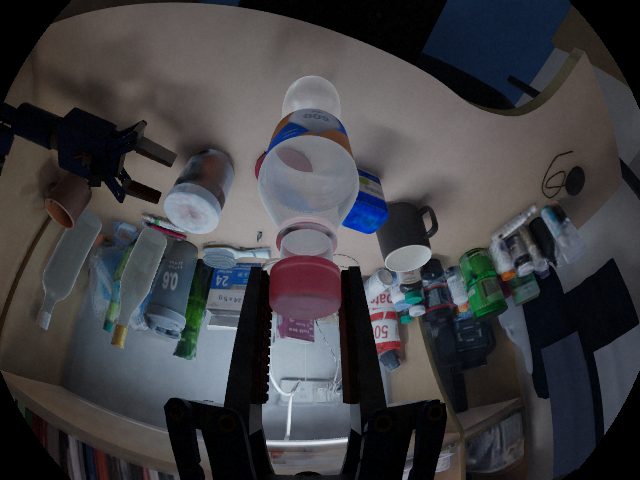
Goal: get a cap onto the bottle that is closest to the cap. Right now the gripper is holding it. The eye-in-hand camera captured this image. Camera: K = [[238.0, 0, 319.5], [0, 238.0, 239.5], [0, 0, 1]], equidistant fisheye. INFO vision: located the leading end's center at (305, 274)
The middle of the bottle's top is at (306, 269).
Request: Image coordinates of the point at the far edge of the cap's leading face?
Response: (305, 289)

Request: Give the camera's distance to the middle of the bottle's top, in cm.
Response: 11.4 cm

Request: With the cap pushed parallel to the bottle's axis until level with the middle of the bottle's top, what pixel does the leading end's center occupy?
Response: (305, 264)

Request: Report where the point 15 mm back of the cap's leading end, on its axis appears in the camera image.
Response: (305, 305)

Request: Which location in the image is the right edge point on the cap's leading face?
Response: (340, 274)

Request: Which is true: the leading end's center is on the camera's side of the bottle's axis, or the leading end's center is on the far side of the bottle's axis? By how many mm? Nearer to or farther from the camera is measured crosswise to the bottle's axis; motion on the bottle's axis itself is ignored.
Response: camera's side, 4.7 mm

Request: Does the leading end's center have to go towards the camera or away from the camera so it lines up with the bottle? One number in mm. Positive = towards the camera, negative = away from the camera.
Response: -4.7

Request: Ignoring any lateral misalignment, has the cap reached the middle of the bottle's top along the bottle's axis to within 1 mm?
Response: no

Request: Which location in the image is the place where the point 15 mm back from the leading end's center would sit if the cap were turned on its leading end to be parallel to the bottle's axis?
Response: (304, 305)

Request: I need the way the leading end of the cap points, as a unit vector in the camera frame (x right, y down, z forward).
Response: [-0.02, -0.79, 0.62]

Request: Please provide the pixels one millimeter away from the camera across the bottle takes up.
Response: 1.1
